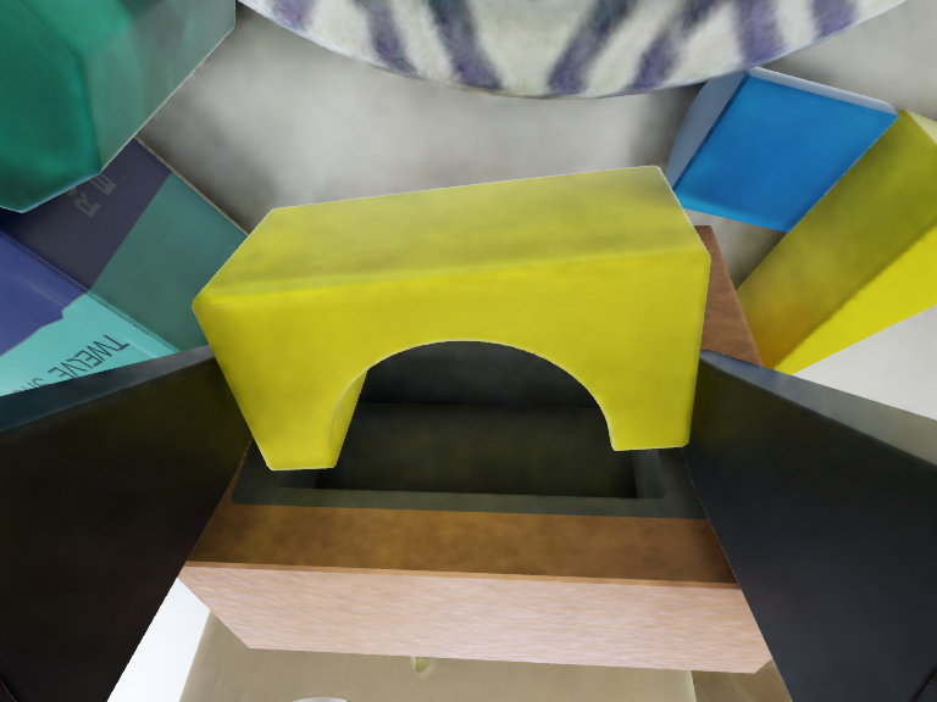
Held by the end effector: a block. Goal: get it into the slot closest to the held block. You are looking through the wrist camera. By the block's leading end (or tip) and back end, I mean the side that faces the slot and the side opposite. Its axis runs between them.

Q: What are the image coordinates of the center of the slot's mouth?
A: [472, 413]
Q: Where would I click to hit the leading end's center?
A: [475, 396]
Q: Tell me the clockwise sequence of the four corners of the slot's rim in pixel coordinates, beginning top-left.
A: [317, 345], [640, 351], [668, 500], [273, 487]
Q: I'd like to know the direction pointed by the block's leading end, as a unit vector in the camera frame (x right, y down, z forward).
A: [0.13, 0.80, 0.58]
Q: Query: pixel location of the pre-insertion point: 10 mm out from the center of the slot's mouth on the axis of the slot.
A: [470, 377]
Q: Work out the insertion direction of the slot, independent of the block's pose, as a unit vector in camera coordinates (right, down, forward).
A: [0.03, 0.67, 0.74]
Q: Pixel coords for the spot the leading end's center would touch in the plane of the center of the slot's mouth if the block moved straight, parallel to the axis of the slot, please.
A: [476, 425]
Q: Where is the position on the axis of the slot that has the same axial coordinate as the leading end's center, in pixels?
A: [470, 385]
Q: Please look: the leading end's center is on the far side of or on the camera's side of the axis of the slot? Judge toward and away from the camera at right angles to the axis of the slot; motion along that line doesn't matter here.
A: Camera's side
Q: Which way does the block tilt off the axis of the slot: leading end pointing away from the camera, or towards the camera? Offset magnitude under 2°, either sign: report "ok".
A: Towards
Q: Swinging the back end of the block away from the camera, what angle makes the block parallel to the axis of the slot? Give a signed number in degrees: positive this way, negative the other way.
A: -11.8
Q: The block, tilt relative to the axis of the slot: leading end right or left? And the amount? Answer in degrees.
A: Right, 5.3°
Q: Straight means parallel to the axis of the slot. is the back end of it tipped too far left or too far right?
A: left
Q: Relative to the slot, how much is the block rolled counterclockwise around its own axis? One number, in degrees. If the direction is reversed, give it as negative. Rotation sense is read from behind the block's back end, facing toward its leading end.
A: 1.1
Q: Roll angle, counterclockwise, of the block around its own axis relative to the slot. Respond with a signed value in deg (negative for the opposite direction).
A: 1.1
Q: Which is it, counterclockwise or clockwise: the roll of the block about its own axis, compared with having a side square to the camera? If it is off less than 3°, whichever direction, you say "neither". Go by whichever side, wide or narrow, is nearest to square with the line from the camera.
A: Clockwise
